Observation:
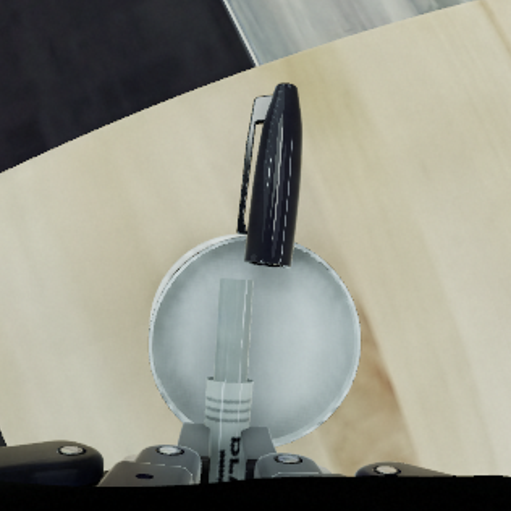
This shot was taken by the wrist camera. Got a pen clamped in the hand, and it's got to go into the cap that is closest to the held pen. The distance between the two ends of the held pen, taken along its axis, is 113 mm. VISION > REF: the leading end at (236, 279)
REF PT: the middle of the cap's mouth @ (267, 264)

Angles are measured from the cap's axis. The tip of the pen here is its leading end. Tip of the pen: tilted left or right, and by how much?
Left by 4°
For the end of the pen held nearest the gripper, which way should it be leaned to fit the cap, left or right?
left
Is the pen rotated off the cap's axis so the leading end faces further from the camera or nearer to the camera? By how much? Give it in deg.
1° further
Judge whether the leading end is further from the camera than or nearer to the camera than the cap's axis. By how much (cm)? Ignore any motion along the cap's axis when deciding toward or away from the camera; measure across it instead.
Unclear from this view: probably between 2.10 cm nearer and 0.30 cm further. A closer look or another angle would help.
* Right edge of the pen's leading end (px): (253, 280)
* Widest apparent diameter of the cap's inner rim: 38 px
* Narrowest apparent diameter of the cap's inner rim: 3 px
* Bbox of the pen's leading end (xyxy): [219, 278, 253, 281]
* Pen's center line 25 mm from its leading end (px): (230, 374)
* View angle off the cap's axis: 86°
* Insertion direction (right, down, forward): [0.13, -0.99, 0.04]
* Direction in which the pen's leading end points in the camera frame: [0.06, -1.00, 0.06]
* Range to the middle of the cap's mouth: 14.5 cm
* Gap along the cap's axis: 0.51 cm
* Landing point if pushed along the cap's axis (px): (238, 261)
